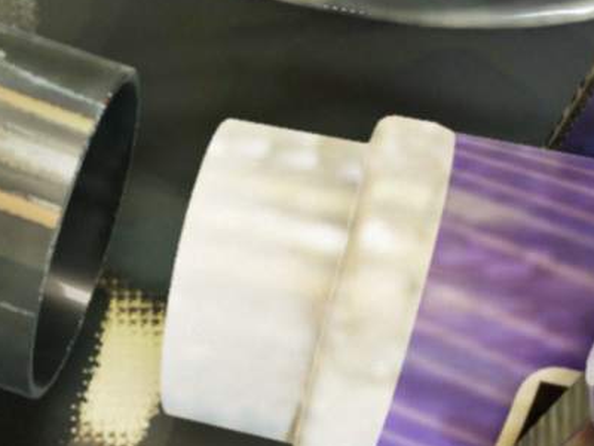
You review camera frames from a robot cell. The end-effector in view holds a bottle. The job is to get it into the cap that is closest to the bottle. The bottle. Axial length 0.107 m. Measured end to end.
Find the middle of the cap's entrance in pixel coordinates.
(86, 242)

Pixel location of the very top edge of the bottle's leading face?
(231, 120)

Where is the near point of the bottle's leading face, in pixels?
(172, 265)

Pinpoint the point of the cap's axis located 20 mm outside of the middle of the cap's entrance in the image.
(226, 292)

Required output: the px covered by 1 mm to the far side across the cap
1.2

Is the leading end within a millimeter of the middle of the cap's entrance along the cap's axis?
No

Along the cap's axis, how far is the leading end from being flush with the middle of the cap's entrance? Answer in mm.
15.6 mm

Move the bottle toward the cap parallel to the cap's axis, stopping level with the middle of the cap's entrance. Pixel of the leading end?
(87, 233)

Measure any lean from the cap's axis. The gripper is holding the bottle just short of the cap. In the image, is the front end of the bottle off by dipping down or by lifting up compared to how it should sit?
down

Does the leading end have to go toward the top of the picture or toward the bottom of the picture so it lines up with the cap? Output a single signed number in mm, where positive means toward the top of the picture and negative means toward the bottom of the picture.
-1.2

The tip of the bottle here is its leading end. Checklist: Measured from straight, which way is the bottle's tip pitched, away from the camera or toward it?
The tip is pitched 7° away from the camera.

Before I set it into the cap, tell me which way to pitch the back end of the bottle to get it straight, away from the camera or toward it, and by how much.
Away from the camera by 7°

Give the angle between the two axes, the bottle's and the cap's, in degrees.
10°
